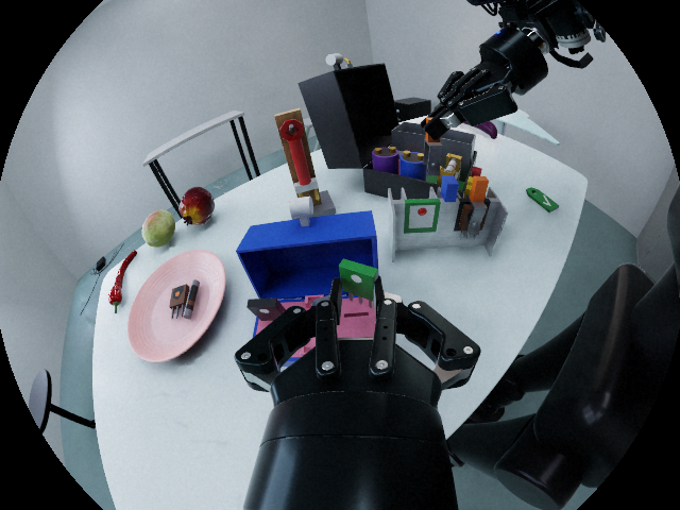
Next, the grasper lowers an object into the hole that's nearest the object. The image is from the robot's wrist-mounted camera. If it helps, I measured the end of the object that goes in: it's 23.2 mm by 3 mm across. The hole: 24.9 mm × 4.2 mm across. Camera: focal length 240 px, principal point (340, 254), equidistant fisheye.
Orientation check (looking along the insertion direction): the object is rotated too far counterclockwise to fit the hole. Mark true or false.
False

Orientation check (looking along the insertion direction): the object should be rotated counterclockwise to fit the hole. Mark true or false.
True

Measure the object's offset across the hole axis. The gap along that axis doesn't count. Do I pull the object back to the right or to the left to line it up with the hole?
left

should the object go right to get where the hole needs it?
no

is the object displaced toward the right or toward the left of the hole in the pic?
toward the right

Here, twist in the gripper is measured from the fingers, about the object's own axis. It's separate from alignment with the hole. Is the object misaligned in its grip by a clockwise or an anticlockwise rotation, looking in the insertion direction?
Clockwise

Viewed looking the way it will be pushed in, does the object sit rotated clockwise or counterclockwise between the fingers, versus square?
clockwise

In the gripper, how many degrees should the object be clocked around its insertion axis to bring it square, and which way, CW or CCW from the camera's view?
26° CCW
